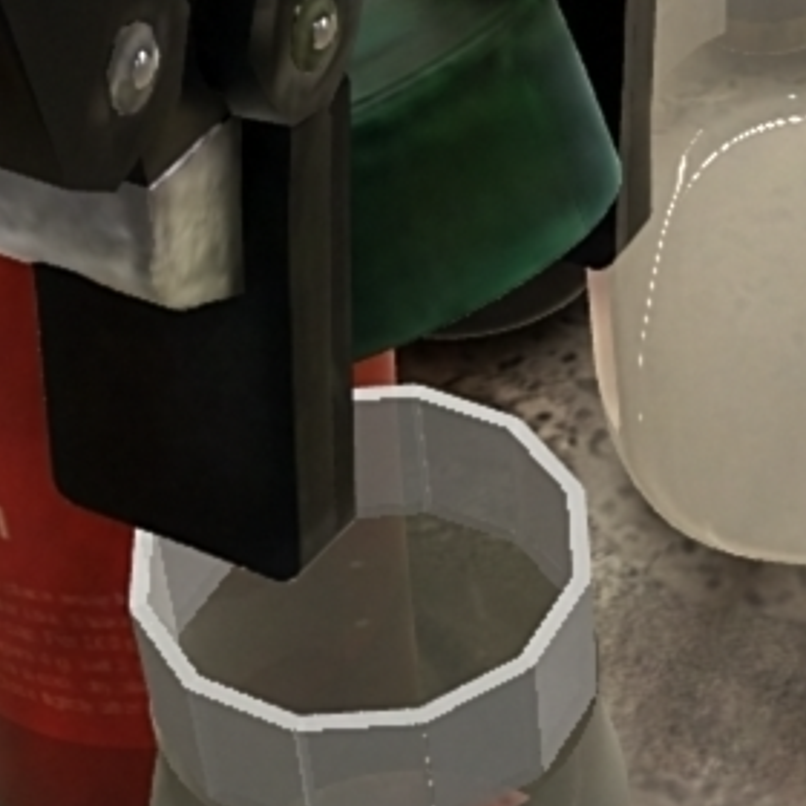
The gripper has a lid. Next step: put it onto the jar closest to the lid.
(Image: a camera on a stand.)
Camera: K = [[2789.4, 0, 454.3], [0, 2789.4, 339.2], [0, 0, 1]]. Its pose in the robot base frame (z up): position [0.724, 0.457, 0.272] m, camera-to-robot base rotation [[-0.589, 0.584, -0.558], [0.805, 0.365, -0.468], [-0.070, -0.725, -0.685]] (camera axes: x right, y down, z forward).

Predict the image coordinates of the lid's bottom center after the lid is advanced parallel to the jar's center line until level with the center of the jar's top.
(390, 446)
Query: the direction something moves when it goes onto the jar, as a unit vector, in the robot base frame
[0.00, 0.00, -1.00]
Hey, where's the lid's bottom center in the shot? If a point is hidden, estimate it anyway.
(369, 273)
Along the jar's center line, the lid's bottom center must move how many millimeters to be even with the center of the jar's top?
18.9 mm
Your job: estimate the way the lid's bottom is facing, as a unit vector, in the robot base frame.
[0.10, 0.44, -0.89]
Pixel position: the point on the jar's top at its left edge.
(127, 578)
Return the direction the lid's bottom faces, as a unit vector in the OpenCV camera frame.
[0.36, 0.87, 0.35]
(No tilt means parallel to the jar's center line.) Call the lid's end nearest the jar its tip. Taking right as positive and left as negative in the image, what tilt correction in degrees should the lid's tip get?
-15°
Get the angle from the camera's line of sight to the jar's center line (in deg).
43
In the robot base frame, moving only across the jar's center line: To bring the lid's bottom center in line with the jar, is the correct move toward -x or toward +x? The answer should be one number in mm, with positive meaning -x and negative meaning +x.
-10.2
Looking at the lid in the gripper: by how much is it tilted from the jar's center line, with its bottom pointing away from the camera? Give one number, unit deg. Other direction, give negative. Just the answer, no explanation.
-23
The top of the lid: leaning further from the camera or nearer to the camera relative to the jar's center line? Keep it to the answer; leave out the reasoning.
further
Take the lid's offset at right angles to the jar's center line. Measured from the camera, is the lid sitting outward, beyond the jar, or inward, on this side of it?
Outward
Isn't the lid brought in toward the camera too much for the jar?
No
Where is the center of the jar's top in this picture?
(359, 547)
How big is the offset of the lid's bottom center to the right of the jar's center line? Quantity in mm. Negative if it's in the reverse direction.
3.5
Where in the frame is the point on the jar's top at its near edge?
(381, 729)
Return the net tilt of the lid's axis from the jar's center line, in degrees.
27
